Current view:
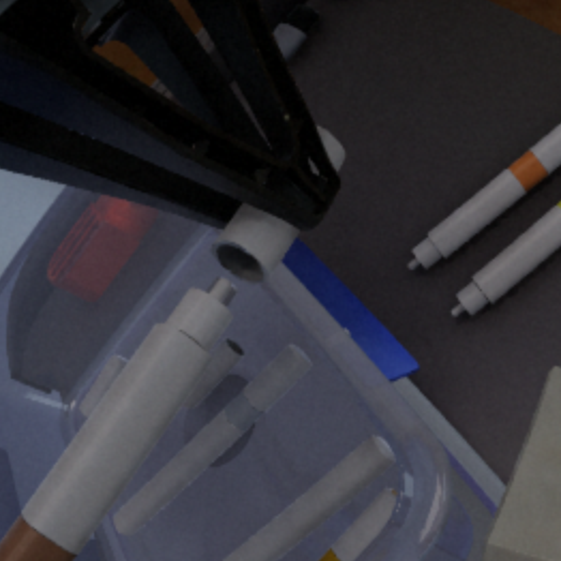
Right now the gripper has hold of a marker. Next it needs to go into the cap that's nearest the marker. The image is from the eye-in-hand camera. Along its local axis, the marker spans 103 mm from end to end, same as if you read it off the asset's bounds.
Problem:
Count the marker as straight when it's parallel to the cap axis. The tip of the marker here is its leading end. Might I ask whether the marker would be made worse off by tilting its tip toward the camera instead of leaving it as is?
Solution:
Yes
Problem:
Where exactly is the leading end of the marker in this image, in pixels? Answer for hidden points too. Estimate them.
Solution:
[228, 279]
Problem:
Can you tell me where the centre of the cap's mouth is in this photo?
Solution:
[239, 263]
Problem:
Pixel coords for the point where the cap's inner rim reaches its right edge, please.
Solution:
[262, 279]
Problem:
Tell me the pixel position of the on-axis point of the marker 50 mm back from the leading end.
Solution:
[80, 489]
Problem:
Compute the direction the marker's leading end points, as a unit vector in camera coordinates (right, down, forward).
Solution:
[0.57, -0.80, 0.18]
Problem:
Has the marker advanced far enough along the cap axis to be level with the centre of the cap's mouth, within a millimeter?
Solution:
No
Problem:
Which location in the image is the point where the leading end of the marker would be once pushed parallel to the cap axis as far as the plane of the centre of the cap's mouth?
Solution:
[239, 263]
